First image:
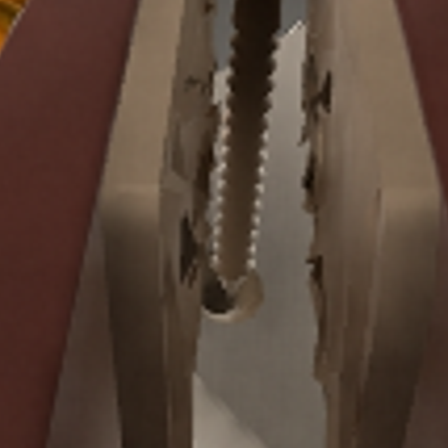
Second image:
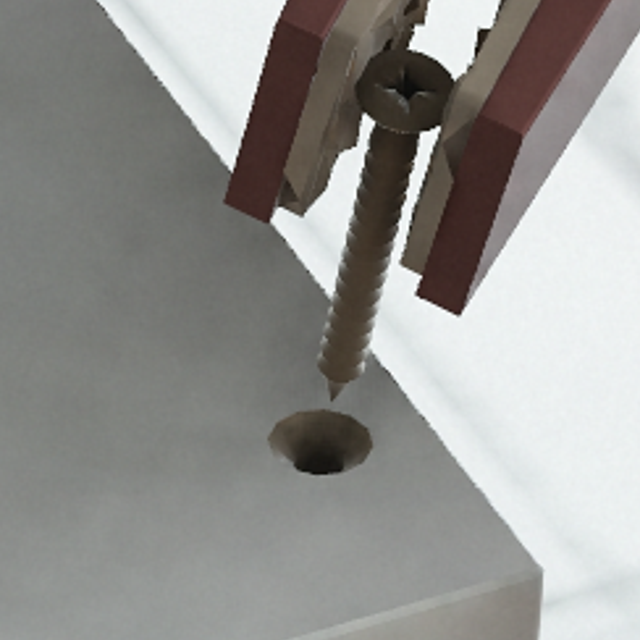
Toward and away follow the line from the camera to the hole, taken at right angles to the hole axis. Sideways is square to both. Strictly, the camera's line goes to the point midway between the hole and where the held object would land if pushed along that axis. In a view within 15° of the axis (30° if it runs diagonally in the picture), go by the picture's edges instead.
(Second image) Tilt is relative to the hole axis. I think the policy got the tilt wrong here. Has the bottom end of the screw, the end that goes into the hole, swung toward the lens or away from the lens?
away
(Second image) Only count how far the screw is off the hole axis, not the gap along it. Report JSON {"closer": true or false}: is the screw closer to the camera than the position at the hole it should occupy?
{"closer": false}
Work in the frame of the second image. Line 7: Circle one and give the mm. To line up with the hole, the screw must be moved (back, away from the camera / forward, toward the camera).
Forward, toward the camera, 2.3 mm
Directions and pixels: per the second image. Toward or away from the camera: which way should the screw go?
Toward the camera
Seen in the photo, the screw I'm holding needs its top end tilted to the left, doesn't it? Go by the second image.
Yes
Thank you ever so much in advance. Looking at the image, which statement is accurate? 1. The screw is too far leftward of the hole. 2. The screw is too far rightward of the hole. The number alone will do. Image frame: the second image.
2
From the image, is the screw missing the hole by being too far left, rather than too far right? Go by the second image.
No
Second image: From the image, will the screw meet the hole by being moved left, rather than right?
Yes
